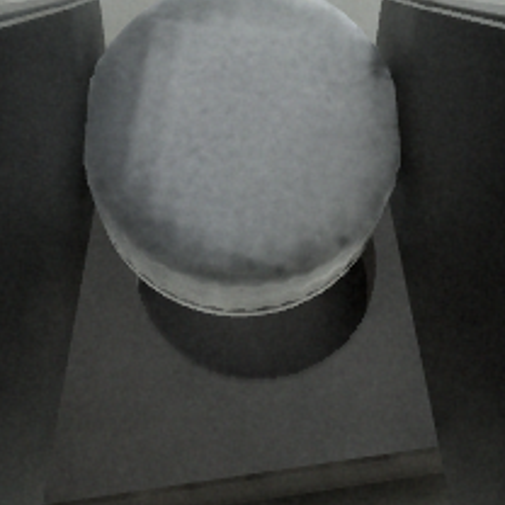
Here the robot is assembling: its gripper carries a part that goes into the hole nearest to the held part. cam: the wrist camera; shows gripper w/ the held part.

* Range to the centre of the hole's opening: 13.6 cm
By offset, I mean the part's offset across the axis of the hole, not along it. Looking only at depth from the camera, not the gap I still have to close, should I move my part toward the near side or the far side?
Toward the far side.
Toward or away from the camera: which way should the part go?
Away from the camera
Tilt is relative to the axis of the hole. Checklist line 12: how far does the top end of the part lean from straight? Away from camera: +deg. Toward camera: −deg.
-11°
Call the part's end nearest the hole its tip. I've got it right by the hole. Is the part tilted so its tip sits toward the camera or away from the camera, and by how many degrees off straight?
Tip away from the camera, 11°
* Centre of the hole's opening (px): (256, 256)
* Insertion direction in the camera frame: [-0.06, 0.60, 0.80]
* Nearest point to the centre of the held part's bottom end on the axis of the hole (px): (268, 132)
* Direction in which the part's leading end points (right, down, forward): [-0.05, 0.44, 0.90]
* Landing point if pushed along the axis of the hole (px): (234, 285)
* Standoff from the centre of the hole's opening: 32 mm
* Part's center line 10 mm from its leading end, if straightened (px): (244, 114)
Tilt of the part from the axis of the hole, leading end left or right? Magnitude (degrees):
0°
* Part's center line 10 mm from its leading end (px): (242, 133)
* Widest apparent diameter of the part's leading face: 292 px
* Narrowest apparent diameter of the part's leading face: 282 px
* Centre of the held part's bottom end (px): (241, 165)
